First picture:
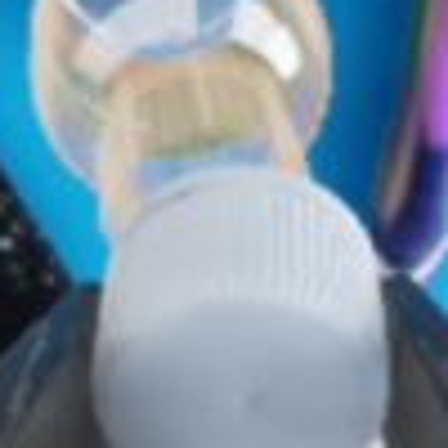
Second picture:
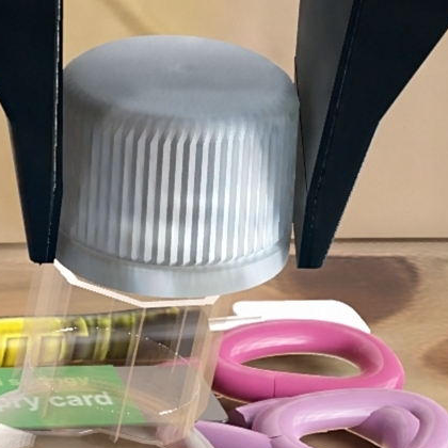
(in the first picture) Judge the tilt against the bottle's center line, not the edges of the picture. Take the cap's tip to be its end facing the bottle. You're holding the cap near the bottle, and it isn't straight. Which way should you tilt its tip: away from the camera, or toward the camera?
toward
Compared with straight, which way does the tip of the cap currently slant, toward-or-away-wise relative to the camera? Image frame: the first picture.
Away from the camera
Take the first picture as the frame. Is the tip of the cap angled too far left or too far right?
Too far right
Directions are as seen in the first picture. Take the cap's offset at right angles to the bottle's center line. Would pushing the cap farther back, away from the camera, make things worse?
Yes
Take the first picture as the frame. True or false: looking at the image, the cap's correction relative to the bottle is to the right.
False
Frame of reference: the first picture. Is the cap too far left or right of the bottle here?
right
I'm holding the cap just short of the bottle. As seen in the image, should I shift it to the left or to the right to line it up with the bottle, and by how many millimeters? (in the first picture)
To the left, 1.9 mm
